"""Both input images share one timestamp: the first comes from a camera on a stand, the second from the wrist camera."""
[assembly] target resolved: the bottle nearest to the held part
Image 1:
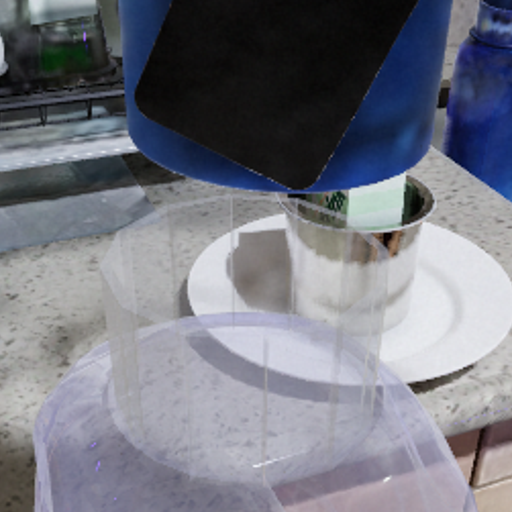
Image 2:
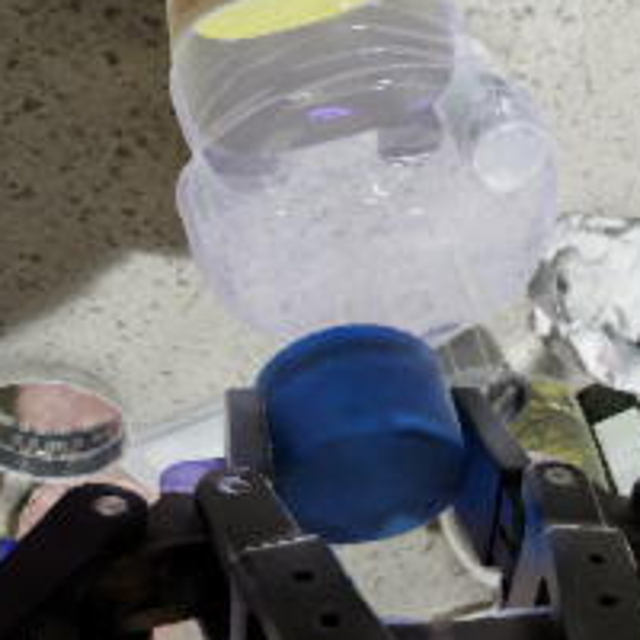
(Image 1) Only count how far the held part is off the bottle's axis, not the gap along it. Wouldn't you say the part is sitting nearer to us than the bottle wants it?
No
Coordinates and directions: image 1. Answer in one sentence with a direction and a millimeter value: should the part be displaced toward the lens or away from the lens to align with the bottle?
It should be displaced 21.7 mm toward the lens.
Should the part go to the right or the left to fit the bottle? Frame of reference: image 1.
It should go to the left.
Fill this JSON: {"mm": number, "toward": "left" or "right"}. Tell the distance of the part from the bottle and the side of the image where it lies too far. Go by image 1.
{"mm": 4.0, "toward": "right"}
